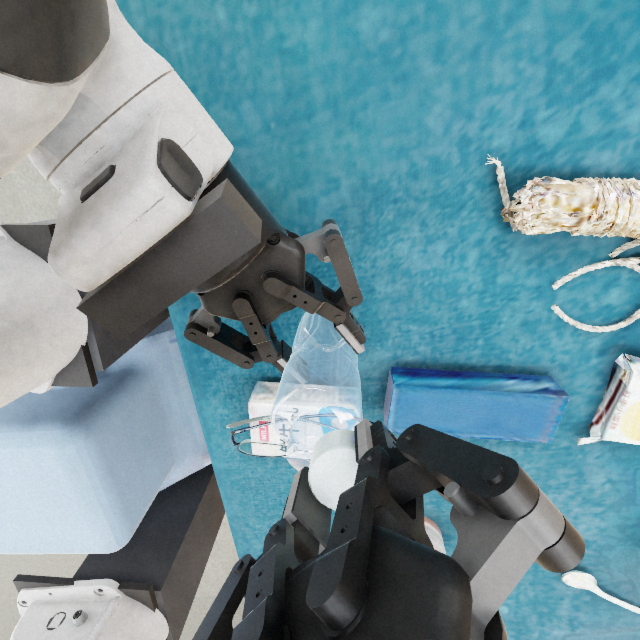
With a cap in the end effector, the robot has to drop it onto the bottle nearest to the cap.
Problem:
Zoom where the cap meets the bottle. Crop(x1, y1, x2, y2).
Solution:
crop(260, 360, 450, 550)
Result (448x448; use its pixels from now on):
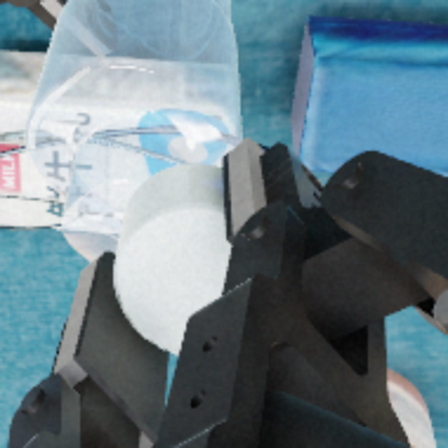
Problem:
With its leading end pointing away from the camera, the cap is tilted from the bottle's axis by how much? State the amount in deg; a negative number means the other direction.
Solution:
12.9
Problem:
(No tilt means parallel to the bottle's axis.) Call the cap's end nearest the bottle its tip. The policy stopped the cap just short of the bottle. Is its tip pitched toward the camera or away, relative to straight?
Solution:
Its tip is pitched away from the camera.
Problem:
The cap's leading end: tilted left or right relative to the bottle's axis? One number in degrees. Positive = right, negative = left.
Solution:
1.0
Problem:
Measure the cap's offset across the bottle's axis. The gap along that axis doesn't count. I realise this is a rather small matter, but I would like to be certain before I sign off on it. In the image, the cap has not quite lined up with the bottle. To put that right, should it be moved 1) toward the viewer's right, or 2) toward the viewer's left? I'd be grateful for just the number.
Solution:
2
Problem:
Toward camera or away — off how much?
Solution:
6 mm toward the camera.
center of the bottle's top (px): (123,230)
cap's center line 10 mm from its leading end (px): (199,261)
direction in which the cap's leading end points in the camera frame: [0.08, -0.16, 0.98]
